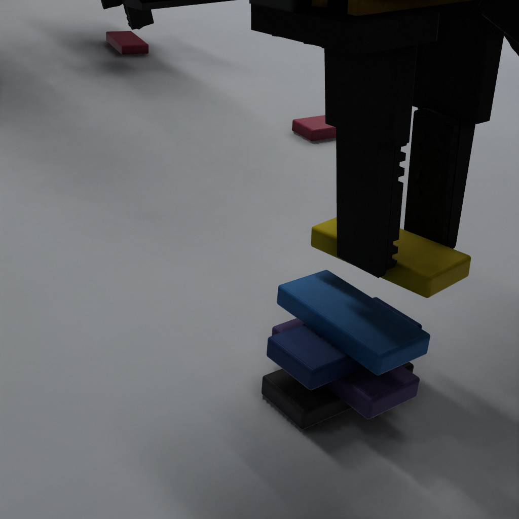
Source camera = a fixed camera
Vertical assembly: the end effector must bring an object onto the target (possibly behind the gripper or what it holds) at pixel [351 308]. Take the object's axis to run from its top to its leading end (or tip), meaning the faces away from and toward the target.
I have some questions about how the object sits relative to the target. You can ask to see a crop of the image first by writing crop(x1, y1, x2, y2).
crop(199, 170, 519, 490)
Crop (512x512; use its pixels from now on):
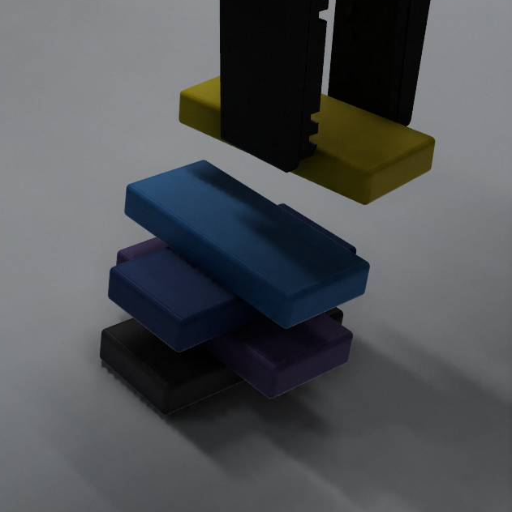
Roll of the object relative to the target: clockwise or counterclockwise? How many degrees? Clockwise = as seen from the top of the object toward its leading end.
Counterclockwise, 6 deg
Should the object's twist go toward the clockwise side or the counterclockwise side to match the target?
clockwise
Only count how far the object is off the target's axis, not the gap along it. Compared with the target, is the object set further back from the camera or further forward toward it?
Further back
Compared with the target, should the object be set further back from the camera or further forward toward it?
Further forward
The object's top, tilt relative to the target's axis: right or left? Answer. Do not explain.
Left
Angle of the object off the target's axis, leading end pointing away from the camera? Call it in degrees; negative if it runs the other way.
-1
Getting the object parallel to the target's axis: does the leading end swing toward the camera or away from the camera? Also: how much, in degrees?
Away, 1 deg
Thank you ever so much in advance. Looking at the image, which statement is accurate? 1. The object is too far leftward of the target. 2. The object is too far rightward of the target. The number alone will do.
2
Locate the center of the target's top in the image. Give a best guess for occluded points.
(243, 221)
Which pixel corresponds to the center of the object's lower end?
(300, 146)
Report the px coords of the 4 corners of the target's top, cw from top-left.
(122, 182), (204, 156), (374, 262), (290, 298)
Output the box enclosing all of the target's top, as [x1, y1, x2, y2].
[122, 156, 374, 298]
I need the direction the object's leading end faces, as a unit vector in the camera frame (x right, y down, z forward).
[-0.02, 0.89, 0.45]
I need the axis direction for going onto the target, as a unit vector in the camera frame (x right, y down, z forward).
[-0.06, 0.88, 0.47]
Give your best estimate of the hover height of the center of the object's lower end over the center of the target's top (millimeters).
9.6 mm
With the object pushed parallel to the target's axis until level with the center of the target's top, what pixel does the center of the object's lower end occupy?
(293, 192)
